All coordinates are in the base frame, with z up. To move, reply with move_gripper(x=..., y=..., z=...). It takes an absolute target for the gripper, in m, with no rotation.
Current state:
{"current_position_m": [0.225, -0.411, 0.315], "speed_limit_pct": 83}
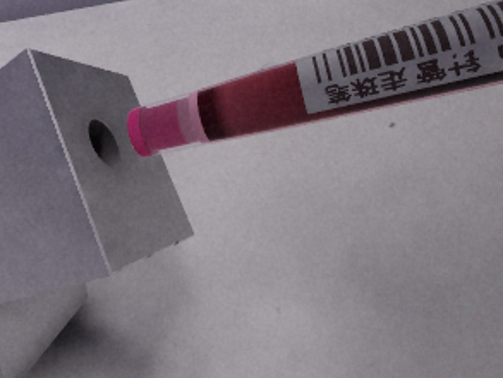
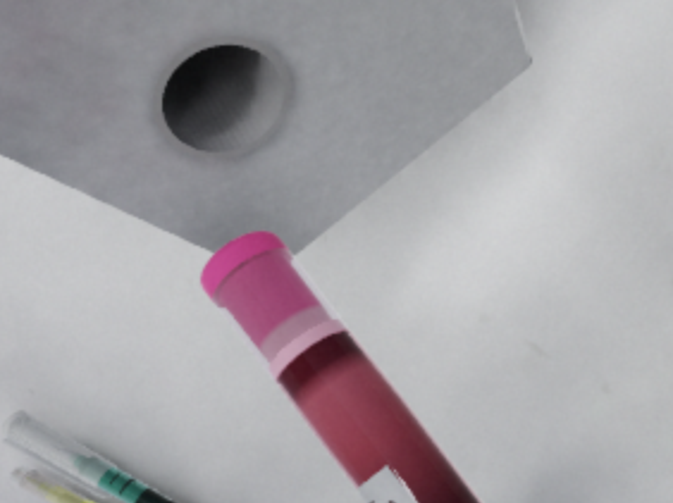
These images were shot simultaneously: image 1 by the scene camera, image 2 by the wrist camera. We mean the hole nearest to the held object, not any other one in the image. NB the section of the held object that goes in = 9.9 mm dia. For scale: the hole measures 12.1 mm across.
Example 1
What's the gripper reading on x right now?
0.225
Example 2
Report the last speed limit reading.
83%
